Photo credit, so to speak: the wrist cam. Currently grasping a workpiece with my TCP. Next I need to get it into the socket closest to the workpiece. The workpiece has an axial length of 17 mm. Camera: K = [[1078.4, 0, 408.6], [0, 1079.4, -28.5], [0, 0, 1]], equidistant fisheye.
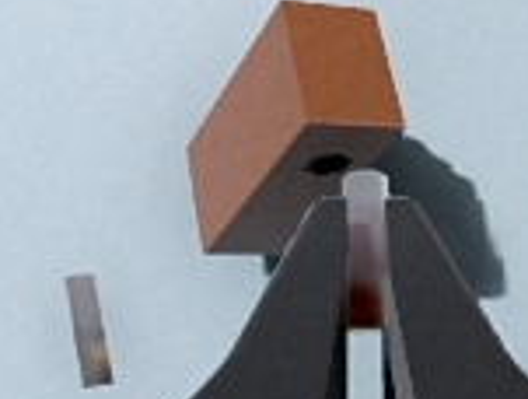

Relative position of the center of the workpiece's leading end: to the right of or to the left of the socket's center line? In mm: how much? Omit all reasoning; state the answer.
4 mm right

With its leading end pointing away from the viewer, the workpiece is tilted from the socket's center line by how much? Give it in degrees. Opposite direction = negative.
1

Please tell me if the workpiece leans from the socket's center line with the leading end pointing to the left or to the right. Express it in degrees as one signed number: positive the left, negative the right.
-12

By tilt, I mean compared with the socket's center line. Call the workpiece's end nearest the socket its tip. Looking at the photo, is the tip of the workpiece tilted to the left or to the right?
To the right.

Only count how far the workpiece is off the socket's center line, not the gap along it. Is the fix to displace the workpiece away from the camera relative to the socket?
Yes

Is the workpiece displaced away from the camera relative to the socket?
No
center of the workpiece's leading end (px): (365, 178)
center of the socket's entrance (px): (327, 164)
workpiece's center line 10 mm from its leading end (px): (365, 265)
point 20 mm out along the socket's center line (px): (365, 329)
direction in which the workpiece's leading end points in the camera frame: [-0.02, -0.81, 0.59]
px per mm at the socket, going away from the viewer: 3.9
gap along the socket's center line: 5 mm
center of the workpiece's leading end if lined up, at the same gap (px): (336, 203)
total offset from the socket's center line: 6 mm
